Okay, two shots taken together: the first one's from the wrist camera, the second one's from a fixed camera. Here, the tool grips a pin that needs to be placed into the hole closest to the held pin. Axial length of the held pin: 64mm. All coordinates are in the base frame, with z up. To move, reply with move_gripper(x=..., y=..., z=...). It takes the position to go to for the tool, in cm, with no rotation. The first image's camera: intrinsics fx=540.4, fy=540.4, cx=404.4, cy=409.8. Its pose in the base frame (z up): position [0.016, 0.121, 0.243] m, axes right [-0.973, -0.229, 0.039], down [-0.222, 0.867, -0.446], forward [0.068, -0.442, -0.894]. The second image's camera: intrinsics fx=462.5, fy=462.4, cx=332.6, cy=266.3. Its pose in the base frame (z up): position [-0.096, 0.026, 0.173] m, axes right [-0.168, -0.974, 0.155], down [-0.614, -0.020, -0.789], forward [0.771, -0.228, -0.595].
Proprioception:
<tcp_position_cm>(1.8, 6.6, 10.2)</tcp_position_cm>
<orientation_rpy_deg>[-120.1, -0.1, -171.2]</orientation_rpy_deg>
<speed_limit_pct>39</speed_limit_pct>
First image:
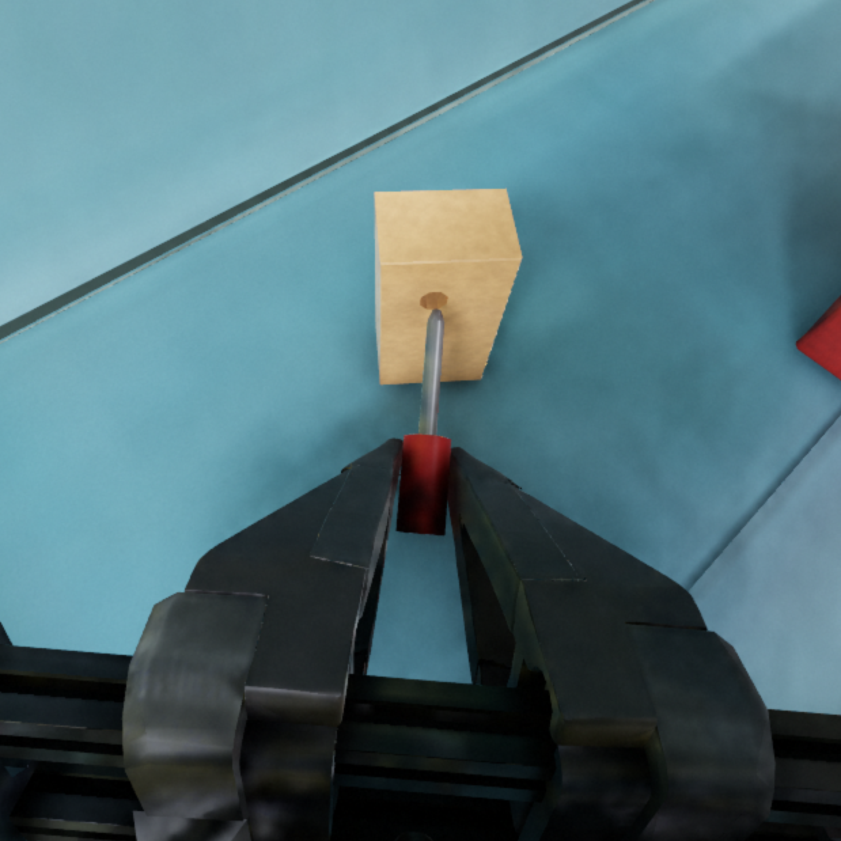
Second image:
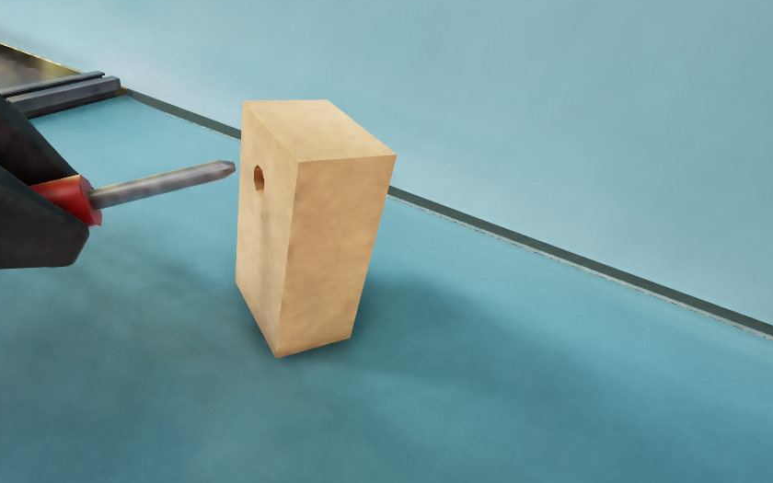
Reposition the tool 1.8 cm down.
move_gripper(x=1.8, y=6.6, z=8.4)
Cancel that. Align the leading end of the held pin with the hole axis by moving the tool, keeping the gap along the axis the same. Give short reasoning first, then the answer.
Now at (1.8, 6.6, 10.2)
Move by (0.0, 0.0, -0.5)
x: 1.8 + 0.0 = 1.8
y: 6.6 + 0.0 = 6.6
z: 10.2 - 0.5 = 9.7
=> move_gripper(x=1.8, y=6.6, z=9.7)
